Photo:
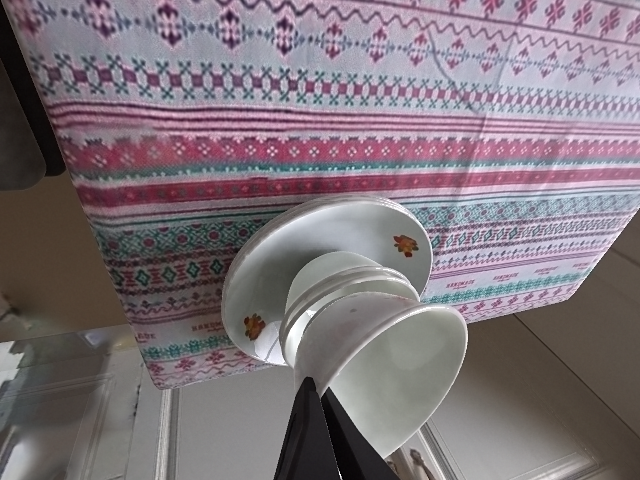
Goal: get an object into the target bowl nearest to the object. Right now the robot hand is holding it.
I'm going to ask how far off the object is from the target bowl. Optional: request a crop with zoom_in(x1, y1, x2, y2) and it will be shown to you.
zoom_in(170, 160, 490, 480)
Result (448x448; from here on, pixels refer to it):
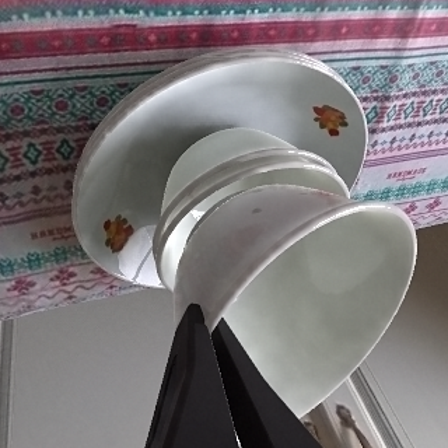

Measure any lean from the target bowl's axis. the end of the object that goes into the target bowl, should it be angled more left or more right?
right

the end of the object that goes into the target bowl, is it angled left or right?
left

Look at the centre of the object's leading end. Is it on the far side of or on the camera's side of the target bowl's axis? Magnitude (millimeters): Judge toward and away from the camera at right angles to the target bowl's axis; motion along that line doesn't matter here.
camera's side, 28 mm

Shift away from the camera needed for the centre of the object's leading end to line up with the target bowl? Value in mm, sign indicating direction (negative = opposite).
28

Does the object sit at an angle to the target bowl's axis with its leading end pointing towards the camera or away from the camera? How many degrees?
away, 5°

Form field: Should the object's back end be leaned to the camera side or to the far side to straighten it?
The back end should be leaned 5° to the far side.

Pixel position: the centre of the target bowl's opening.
[258, 242]

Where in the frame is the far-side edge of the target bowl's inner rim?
[277, 286]

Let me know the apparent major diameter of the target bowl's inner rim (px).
196 px

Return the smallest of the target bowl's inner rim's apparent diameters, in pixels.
111 px

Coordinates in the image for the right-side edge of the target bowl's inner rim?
[345, 201]

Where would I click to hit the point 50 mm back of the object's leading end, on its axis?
[307, 323]

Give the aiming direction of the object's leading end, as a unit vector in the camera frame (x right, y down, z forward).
[-0.49, -0.39, 0.78]

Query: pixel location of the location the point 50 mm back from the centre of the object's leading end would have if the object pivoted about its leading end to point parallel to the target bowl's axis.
[280, 347]

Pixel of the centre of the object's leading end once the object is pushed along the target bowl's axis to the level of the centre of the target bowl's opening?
[226, 220]
